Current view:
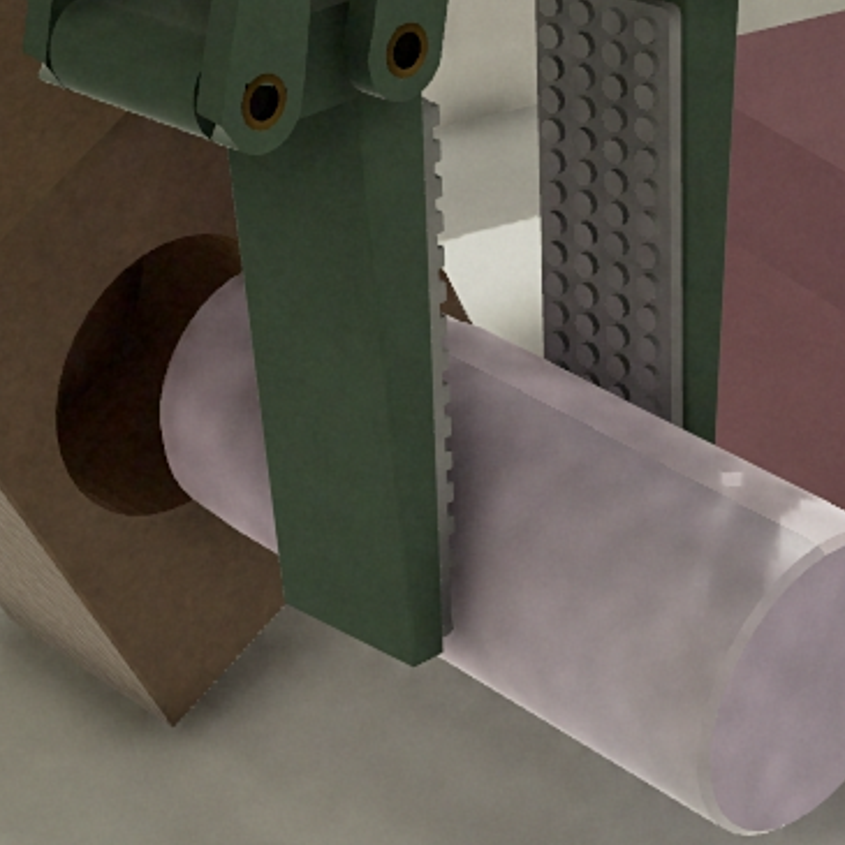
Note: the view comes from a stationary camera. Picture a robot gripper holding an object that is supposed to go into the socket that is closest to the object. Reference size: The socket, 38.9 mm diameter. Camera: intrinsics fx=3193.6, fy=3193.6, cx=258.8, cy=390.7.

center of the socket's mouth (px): [175, 376]
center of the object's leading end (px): [253, 374]
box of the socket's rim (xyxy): [55, 234, 288, 515]
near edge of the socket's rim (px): [80, 326]
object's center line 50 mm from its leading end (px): [526, 526]
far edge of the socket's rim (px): [264, 423]
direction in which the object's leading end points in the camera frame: [-0.67, -0.37, 0.65]
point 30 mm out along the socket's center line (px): [329, 460]
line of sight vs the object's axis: 49.4°
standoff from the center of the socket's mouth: 2 mm
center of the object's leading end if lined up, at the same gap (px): [183, 381]
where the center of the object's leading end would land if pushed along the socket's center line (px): [244, 370]

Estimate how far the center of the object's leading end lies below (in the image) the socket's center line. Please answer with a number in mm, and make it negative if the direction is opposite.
-5

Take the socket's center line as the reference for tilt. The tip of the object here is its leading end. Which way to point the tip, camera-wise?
Away from the camera.

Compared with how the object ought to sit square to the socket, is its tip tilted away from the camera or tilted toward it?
Toward it

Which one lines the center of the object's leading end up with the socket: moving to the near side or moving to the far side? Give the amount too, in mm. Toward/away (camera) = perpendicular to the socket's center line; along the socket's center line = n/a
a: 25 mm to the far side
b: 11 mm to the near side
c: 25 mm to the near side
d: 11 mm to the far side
b

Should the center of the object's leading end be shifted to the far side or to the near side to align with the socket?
near side

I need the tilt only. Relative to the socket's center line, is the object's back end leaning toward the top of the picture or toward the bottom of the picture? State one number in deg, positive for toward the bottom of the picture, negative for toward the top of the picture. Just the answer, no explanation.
0.7

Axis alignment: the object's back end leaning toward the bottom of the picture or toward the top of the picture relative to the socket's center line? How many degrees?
down, 0.7°
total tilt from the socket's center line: 2.1°
